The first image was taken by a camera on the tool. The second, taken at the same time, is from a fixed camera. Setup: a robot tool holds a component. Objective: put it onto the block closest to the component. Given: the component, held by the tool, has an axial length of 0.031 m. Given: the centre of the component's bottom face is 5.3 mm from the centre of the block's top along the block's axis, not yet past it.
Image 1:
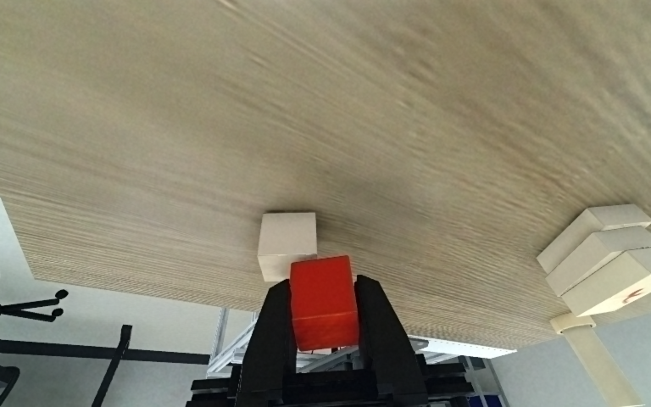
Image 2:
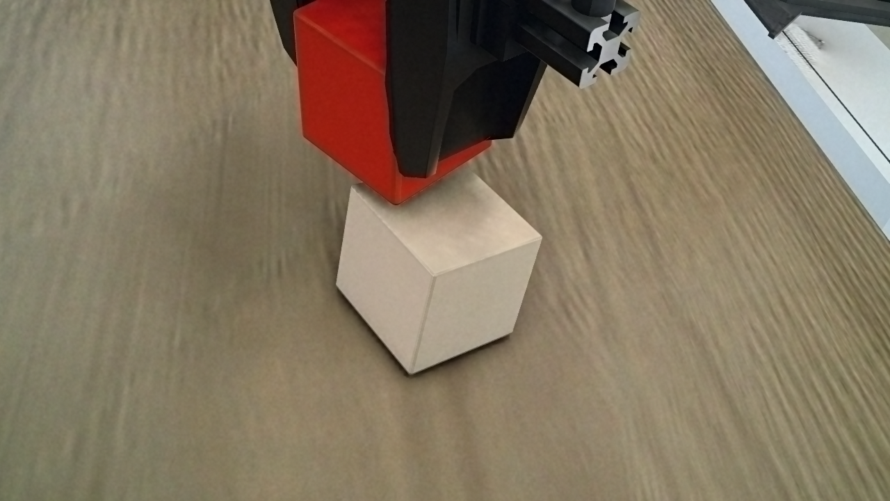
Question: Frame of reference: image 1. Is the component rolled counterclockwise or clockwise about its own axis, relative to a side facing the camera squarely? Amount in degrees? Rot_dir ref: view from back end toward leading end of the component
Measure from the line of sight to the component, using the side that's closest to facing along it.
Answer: 7° counterclockwise
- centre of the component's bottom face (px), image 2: (397, 141)
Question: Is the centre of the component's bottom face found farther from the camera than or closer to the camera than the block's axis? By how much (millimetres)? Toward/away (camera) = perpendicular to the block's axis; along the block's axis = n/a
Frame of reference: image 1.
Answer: 1.4 mm closer
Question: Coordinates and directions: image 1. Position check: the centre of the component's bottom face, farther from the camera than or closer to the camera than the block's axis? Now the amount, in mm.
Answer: 1.4 mm closer
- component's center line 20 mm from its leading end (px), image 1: (325, 311)
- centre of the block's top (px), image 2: (446, 210)
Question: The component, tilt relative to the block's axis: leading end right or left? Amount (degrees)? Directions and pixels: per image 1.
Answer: 1° right
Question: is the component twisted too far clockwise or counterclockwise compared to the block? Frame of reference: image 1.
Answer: counterclockwise
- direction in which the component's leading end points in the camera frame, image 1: [-0.04, -0.60, 0.80]
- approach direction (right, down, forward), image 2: [-0.20, 0.75, 0.63]
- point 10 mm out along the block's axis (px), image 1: (288, 286)
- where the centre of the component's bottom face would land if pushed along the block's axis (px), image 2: (393, 161)
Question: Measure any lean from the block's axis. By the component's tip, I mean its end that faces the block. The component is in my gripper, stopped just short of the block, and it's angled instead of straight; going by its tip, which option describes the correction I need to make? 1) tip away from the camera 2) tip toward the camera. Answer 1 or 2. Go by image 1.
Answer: 2
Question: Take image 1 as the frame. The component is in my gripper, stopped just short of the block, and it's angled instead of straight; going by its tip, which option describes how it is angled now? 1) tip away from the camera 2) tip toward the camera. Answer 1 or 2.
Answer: 1
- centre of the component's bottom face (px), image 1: (323, 276)
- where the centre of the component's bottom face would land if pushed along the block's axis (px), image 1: (323, 267)
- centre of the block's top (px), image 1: (289, 269)
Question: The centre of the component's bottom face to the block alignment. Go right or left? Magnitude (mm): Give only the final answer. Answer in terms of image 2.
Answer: 13.2 mm right
